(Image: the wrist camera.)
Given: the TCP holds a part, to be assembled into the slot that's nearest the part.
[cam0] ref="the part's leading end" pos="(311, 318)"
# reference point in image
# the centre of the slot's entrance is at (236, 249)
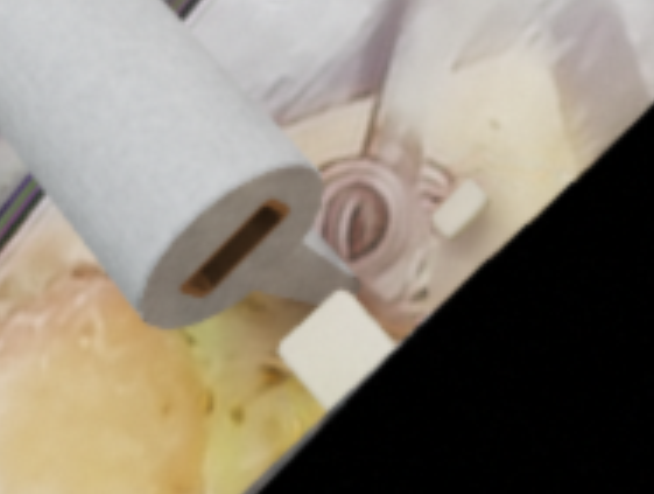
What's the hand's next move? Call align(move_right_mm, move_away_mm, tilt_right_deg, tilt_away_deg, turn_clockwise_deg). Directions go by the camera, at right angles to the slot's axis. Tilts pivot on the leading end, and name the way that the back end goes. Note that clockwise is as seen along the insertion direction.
align(-1.6, -0.1, 1, 0, 0)
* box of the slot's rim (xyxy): [184, 203, 285, 292]
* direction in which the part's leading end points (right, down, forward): [-0.63, -0.64, 0.44]

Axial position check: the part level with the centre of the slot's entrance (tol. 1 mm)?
no
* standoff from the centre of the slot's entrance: 14.0 mm
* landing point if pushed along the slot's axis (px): (246, 241)
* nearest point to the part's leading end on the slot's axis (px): (301, 326)
